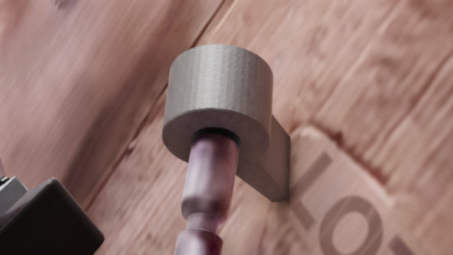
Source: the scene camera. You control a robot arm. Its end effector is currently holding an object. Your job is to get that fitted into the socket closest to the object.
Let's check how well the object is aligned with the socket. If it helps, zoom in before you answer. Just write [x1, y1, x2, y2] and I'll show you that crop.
[140, 75, 320, 255]
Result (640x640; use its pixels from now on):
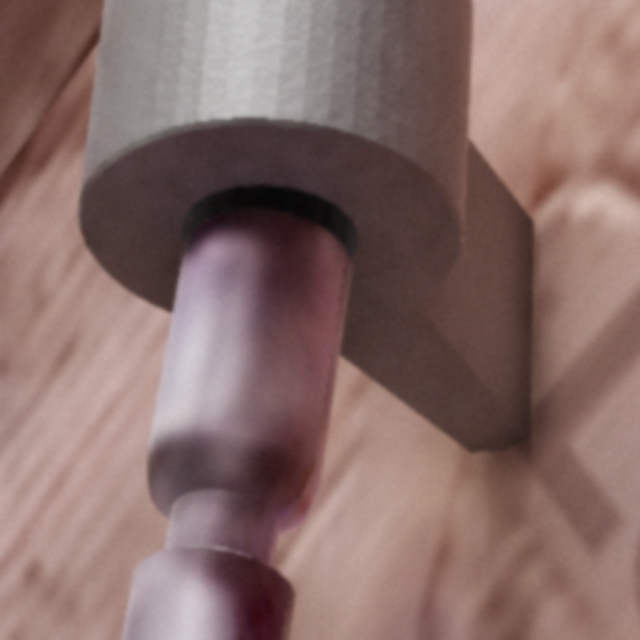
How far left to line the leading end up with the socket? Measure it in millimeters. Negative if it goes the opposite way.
0
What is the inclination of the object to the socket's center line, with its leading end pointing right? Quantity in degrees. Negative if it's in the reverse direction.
4
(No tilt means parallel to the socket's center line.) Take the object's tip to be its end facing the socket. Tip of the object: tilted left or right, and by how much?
Right by 4°
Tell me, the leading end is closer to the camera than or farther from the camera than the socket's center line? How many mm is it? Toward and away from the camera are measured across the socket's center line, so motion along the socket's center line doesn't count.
2 mm closer
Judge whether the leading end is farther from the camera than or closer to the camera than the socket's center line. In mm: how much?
2 mm closer
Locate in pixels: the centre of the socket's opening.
(270, 235)
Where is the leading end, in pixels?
(269, 253)
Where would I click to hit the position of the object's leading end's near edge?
(273, 206)
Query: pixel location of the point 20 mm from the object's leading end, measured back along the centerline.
(241, 416)
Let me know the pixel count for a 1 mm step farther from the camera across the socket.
5.2
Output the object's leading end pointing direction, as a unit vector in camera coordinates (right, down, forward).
[0.13, -0.81, 0.57]
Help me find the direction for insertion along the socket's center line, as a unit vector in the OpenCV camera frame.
[0.07, -0.83, 0.56]
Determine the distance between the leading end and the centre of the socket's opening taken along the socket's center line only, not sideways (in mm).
4
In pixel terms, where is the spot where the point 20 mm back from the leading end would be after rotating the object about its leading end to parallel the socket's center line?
(255, 419)
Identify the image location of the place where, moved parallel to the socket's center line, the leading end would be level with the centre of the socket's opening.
(272, 225)
